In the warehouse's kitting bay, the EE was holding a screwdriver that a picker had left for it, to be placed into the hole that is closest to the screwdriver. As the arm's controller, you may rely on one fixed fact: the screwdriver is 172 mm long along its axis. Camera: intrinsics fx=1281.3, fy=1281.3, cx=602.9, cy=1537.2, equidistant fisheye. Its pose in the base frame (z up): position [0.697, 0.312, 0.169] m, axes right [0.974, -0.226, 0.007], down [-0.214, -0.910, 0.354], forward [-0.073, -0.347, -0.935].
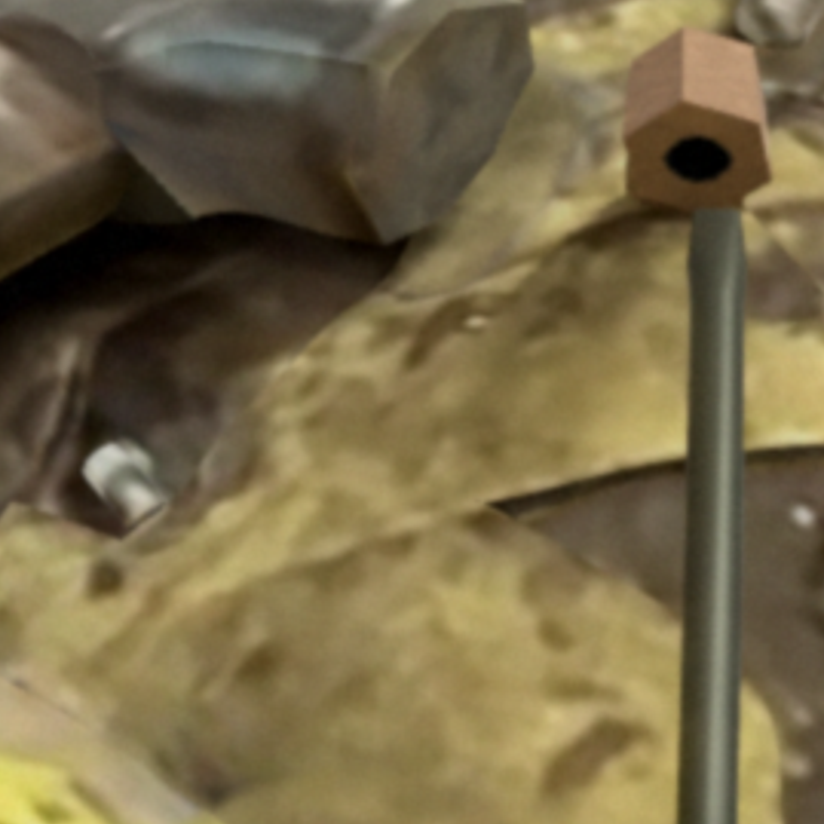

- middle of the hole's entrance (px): (698, 159)
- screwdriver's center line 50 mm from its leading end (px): (712, 621)
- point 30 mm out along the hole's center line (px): (698, 273)
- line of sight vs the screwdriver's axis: 44 degrees
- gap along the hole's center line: 22.5 mm
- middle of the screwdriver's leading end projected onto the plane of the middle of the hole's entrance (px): (714, 133)
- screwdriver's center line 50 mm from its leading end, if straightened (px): (722, 499)
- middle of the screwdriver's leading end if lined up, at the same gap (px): (698, 241)

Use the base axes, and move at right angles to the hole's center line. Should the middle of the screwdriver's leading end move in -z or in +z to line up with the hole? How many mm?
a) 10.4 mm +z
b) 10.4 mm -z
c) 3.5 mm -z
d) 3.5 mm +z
c

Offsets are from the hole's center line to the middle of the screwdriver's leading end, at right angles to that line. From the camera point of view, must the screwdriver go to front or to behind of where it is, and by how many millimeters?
To behind, 3.7 mm

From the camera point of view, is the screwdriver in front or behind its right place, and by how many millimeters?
In front, 3.7 mm

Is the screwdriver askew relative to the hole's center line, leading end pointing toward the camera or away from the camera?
toward

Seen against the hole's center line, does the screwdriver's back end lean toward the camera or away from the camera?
away

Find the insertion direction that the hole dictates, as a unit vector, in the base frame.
[0.25, 0.87, -0.43]

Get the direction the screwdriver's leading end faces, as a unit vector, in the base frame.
[0.26, 0.96, -0.12]
